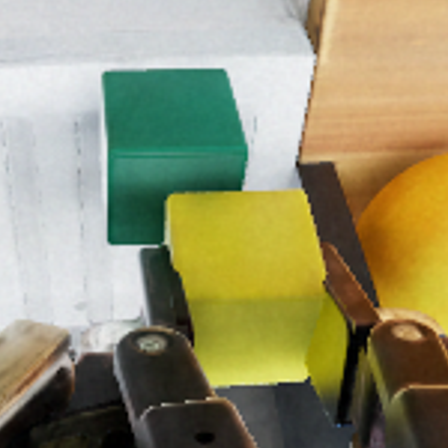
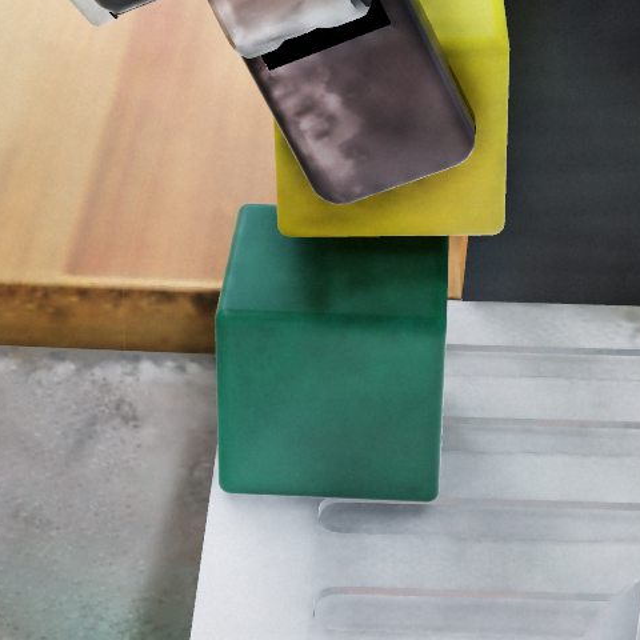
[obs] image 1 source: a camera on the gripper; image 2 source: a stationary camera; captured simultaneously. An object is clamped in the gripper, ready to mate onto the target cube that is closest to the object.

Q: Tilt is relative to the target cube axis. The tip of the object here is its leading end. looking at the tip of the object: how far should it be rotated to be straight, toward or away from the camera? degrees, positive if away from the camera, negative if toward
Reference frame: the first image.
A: -4°
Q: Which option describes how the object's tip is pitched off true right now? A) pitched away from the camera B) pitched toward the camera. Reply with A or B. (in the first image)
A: A
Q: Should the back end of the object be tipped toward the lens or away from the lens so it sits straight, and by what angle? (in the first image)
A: Away from the lens, 4°
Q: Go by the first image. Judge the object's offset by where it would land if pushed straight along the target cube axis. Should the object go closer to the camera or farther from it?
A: Closer
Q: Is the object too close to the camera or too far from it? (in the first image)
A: Too far
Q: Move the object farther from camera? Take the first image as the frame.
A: No
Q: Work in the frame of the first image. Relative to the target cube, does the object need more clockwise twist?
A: Yes.
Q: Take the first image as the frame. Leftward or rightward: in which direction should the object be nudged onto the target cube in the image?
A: Leftward
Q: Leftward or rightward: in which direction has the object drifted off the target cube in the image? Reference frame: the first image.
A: Rightward
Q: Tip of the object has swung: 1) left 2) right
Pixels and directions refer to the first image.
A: 2
